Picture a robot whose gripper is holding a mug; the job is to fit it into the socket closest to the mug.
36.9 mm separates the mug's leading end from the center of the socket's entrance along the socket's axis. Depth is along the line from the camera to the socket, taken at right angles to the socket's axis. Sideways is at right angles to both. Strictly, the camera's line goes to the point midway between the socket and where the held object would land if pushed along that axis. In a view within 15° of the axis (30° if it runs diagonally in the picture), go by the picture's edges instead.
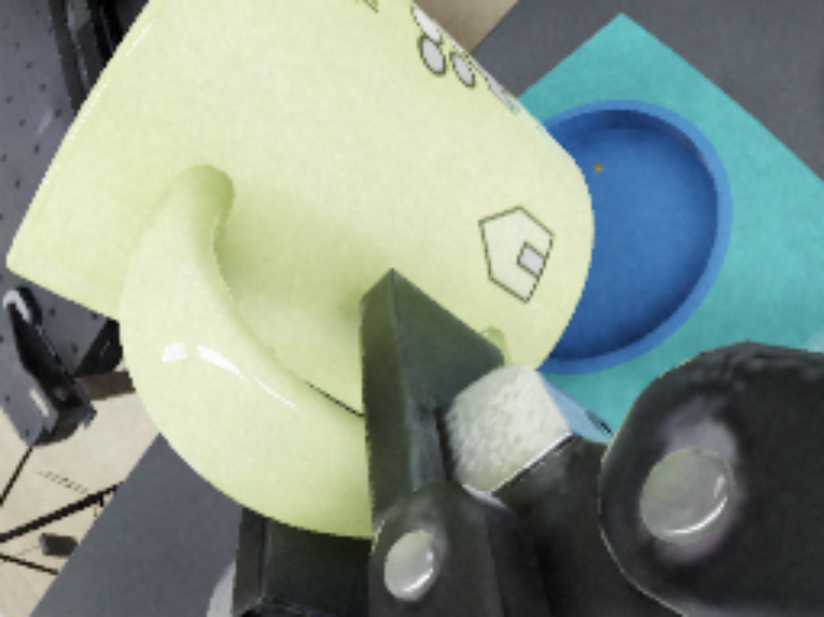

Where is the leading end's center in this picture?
(453, 272)
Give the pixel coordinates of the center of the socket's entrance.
(581, 223)
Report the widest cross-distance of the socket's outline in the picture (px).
276 px
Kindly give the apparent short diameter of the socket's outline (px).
224 px
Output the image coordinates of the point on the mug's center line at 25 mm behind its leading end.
(382, 228)
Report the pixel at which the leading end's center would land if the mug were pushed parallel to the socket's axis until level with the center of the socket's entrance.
(521, 317)
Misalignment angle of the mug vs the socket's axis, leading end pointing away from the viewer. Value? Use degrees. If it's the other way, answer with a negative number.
-7.1
